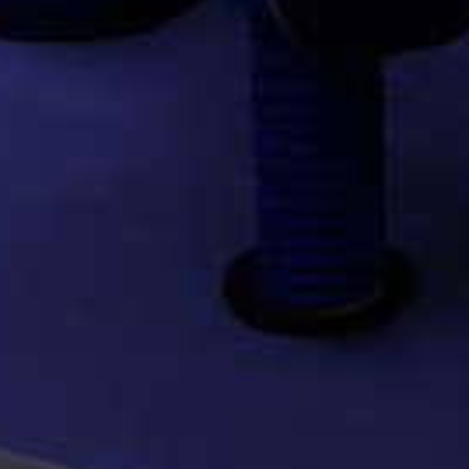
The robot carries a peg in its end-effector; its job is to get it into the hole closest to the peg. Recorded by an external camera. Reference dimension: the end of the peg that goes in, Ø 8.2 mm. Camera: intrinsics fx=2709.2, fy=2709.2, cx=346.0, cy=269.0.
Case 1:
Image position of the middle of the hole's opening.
(318, 282)

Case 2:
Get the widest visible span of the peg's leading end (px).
130

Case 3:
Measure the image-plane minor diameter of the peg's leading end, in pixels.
61

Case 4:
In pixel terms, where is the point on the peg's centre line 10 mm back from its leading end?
(318, 136)

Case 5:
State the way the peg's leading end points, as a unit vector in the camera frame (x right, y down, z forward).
[0.02, 0.88, 0.47]

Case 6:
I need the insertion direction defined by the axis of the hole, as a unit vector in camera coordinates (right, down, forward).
[0.02, 0.84, 0.54]

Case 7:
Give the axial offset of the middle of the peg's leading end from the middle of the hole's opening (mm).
3.4

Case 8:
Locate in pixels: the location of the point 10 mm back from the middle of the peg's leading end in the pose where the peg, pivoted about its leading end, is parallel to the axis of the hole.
(318, 143)

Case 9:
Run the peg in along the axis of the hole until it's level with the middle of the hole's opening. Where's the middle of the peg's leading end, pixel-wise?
(323, 322)

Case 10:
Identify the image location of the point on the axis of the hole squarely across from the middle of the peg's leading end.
(316, 239)

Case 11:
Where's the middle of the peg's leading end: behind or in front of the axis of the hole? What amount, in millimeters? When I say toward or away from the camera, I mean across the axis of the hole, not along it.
4.7 mm in front

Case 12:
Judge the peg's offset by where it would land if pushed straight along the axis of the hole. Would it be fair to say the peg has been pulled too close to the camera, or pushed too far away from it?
pulled

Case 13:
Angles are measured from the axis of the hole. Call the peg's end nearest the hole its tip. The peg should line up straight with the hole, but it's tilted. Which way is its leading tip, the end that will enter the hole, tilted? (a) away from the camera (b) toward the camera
b

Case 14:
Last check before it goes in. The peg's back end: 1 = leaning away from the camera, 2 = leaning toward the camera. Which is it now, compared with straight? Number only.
1

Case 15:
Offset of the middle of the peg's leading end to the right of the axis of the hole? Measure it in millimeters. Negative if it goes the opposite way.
0.3

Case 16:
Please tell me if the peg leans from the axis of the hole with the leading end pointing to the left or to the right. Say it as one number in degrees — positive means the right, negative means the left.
0

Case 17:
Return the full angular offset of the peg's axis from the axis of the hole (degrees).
5
